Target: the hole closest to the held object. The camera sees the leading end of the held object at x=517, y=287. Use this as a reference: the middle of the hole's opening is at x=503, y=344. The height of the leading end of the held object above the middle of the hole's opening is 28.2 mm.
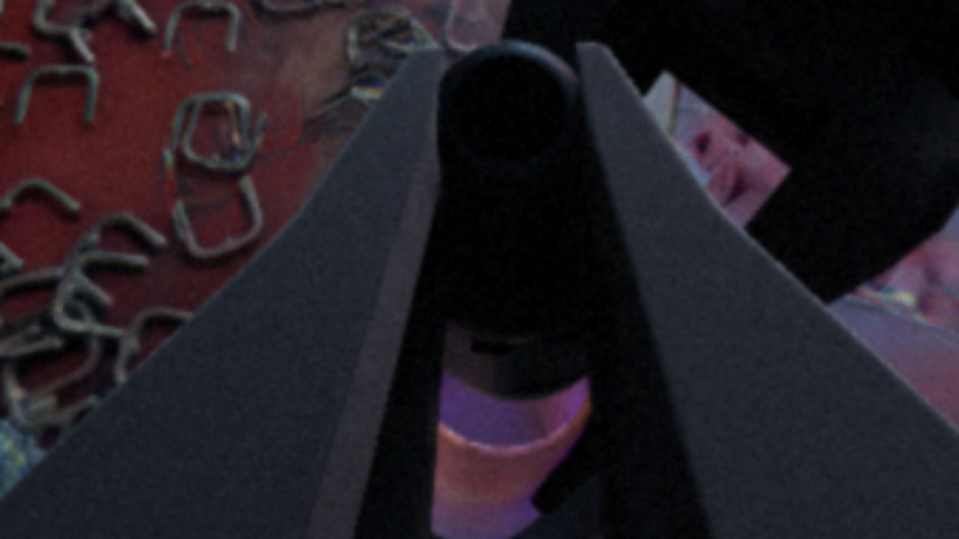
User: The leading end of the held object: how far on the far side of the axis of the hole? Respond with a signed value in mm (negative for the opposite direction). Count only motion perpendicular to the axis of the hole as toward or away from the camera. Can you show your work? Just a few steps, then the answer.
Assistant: Lower end at x=517, y=287, hole at x=503, y=344
Gap along the axis ≈ 28.2 mm
Pushed straight in, it lands at x=499, y=361
Its miss has a component of 16.4 px to the near side
Scale that way ≈ 6.94 px/mm
Offset = 16.4 / 6.94 = 2.4 mm
Answer: -2.4

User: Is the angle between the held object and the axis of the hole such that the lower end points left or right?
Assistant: Right

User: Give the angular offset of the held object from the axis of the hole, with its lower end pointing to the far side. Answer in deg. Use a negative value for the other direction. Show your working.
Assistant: If it were straight, the held object would be seen about 22° from end-on
It's seen about 17° from end-on
Its upper end leans 22 - 17 = 5° to the near side, so its lower end points to the far side
Answer: +5
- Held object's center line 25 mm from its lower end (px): x=514, y=218
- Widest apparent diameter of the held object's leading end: 218 px
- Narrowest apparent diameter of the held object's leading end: 211 px
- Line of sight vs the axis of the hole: 19°
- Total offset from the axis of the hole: 2.4 mm
